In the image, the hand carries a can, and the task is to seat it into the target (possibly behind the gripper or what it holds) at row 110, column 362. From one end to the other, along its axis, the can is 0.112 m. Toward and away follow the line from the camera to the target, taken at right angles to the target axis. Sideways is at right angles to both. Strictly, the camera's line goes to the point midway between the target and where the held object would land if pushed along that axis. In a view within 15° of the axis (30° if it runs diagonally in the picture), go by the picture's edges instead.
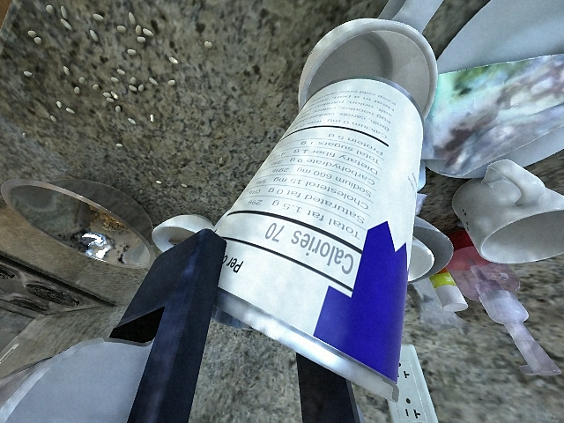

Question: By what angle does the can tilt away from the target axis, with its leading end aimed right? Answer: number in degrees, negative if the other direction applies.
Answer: 22.8

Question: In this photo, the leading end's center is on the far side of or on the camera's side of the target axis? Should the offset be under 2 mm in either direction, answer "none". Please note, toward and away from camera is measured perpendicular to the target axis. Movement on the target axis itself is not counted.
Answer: far side

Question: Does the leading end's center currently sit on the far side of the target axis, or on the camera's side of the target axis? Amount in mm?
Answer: far side, 4 mm

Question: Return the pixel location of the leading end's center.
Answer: x=351, y=142

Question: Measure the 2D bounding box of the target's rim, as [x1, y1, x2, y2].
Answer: [303, 29, 431, 163]

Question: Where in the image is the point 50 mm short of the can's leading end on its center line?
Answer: x=327, y=201

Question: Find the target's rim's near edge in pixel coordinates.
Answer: x=334, y=48

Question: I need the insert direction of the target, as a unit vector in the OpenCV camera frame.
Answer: [0.13, -0.67, 0.73]

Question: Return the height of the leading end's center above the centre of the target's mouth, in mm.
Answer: 28 mm
